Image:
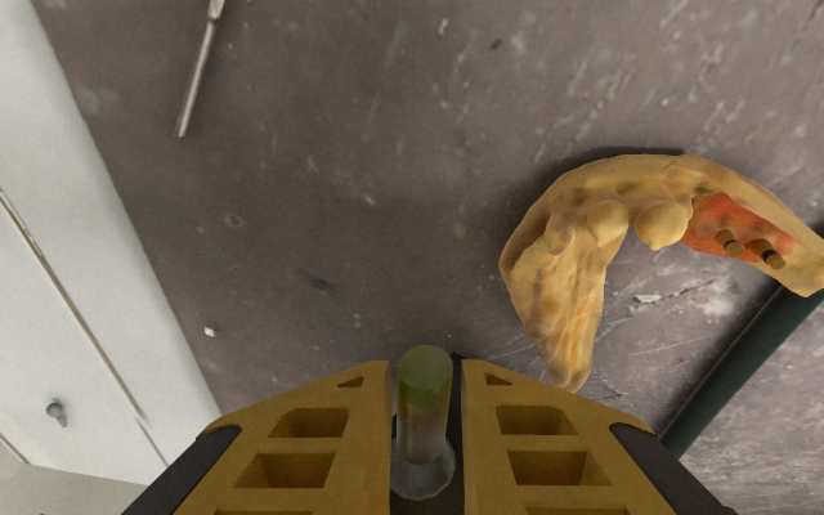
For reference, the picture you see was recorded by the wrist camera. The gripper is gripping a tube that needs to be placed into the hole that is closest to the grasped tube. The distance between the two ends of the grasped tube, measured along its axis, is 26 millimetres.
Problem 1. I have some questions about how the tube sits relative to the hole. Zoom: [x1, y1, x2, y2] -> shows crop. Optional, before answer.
[290, 275, 530, 515]
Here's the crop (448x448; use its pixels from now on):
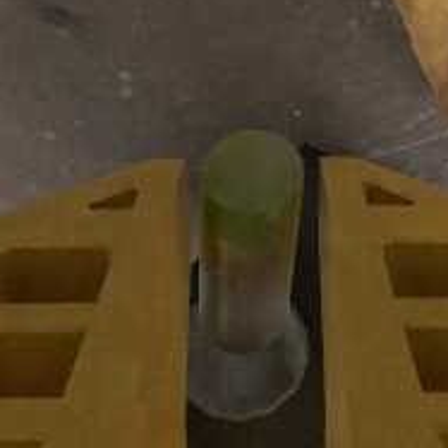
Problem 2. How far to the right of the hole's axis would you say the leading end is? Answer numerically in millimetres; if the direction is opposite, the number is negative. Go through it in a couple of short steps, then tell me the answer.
Leading end at [243, 310], hole at [240, 347]
Gap along the axis ≈ 2.8 mm
Pushed straight in, it lands at [242, 322]
Its miss has a component of 1.4 px to the right
Scale that way ≈ 7.81 px/mm
Offset = 1.4 / 7.81 = 0.2 mm
Final answer: +0.2
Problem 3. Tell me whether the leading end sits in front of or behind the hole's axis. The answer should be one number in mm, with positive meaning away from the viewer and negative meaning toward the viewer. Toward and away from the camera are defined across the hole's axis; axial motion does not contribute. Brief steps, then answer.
Leading end at [243, 310], hole at [240, 347]
Gap along the axis ≈ 2.8 mm
Pushed straight in, it lands at [242, 322]
Its miss has a component of 24.7 px away from the viewer
Scale that way ≈ 7.39 px/mm
Offset = 24.7 / 7.39 = 3.3 mm
Final answer: +3.3
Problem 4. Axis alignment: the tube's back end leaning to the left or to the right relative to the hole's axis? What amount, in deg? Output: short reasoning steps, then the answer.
Leading end at [243, 310]
20 mm back along its center line: [248, 208]
If it were straight, that would be at [247, 208]
The difference has a component of 1.5 px to the right
At about 8.8 px/mm, that's 1.5 / 8.8 = 0.2 mm
Its back end leans asin(0.2 / 20) = 1° that way, so its leading end points to the left
Final answer: Right, 1 deg
